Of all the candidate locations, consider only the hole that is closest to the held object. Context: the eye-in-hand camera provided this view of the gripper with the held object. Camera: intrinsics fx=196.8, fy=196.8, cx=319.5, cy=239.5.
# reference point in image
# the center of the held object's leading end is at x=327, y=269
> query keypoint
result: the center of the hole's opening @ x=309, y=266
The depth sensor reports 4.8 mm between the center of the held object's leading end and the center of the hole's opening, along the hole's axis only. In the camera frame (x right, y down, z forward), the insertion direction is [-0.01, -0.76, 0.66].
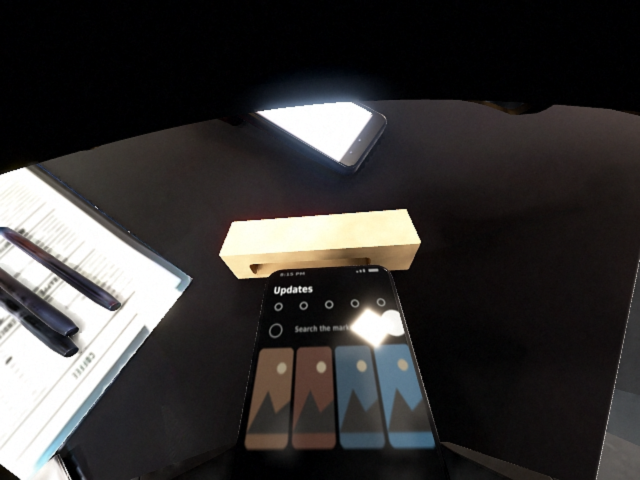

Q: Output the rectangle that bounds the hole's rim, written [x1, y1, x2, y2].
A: [247, 257, 371, 274]
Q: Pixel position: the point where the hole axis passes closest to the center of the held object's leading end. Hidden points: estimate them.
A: x=309, y=272
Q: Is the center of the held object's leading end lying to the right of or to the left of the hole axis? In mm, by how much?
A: 11.7 mm right
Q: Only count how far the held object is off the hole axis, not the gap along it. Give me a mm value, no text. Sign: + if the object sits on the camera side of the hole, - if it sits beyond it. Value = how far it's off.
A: 4.2
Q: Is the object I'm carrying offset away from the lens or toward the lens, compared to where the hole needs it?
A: It's offset toward the lens.
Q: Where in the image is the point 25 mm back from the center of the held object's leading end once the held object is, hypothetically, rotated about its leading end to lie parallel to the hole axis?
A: x=329, y=307
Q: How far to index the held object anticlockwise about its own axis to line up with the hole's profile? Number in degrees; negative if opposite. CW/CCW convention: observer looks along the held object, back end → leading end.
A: 1
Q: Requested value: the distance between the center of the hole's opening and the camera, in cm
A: 13.2 cm
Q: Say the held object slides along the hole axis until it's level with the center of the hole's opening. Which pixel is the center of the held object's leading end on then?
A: x=327, y=262
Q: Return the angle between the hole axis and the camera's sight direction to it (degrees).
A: 57
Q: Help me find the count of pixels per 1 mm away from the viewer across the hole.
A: 0.8
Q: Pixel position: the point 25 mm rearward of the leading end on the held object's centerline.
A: x=329, y=308
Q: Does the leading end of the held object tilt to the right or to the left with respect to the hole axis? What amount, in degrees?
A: 0 degrees
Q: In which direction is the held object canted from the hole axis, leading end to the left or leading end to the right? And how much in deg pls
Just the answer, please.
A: 0 degrees
